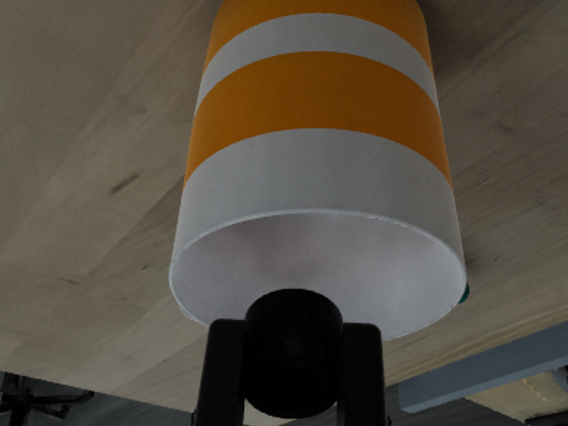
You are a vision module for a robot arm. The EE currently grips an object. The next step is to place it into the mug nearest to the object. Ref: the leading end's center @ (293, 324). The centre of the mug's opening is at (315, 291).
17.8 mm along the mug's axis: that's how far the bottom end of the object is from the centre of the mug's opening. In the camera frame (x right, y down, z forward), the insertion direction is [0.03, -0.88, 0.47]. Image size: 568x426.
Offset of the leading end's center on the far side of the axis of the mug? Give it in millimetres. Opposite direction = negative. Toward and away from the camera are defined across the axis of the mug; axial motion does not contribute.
-19.7

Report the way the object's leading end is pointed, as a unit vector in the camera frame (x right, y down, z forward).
[0.04, -0.67, 0.74]

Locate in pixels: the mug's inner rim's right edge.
(458, 293)

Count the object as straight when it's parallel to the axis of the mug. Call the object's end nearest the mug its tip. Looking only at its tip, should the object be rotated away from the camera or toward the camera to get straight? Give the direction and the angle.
Toward the camera, 20°

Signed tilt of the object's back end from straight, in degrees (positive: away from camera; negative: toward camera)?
-20°

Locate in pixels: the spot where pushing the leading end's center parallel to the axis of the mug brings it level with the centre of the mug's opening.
(294, 250)
